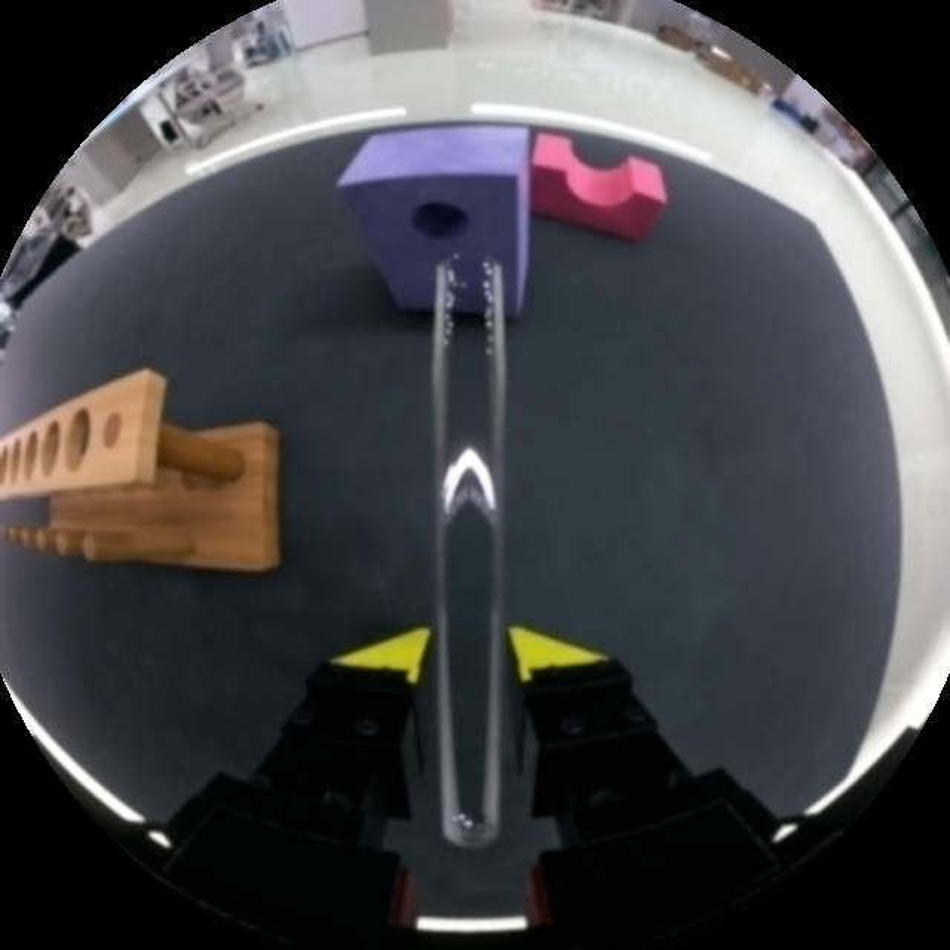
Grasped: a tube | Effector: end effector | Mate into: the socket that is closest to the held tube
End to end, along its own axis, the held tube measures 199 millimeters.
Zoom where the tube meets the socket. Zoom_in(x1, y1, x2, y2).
zoom_in(310, 100, 630, 420)
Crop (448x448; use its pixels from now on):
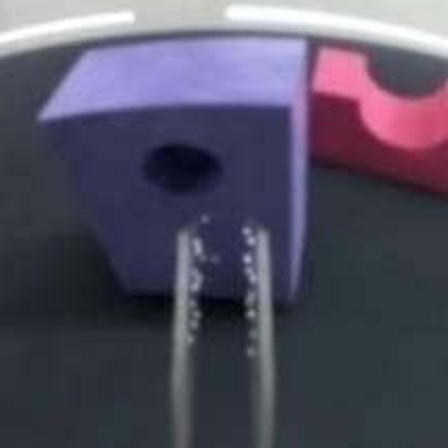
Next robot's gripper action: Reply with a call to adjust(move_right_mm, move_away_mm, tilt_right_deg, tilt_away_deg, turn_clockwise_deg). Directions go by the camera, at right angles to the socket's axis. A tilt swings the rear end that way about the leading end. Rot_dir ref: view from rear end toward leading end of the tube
adjust(-14.5, -2.8, -10, 2, 0)
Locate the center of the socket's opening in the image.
(182, 170)
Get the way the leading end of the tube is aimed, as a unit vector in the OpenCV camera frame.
[0.00, -0.99, 0.13]
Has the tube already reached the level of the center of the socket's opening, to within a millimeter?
No
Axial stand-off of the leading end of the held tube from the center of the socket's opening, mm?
17 mm
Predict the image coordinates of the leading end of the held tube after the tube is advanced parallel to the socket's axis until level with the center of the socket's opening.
(235, 191)
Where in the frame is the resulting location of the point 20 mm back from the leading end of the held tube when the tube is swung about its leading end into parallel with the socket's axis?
(207, 303)
